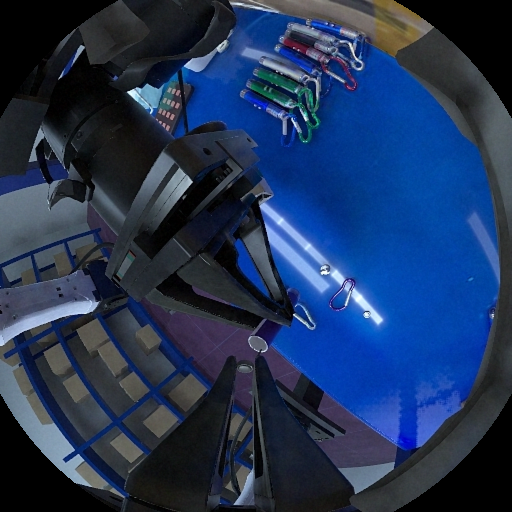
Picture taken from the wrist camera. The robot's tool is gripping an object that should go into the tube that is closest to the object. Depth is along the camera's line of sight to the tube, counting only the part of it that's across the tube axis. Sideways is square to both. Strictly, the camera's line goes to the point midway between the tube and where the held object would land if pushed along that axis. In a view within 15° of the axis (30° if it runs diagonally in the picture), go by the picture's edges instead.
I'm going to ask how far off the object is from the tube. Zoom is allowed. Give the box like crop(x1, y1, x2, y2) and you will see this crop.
crop(210, 300, 310, 400)
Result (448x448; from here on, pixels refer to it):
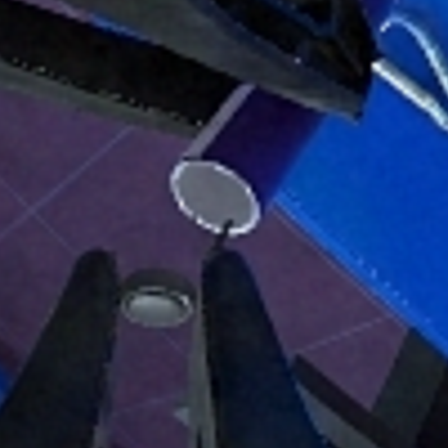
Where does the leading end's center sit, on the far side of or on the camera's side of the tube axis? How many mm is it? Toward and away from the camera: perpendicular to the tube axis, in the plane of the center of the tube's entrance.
far side, 3.7 mm
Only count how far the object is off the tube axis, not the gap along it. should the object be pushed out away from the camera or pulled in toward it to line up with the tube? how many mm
pulled in toward the camera, 3.7 mm
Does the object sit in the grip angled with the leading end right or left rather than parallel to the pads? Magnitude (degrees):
Can't tell exactly from this view: probably between 25 deg left and 8 deg right. A closer look or another angle would help.
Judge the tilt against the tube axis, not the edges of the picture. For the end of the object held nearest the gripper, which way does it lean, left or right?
right
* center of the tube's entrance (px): (214, 197)
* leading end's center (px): (157, 288)
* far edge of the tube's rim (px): (199, 218)
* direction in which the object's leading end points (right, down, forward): [0.02, -0.39, 0.92]
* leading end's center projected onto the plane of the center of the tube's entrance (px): (212, 217)
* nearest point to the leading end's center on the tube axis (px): (158, 268)
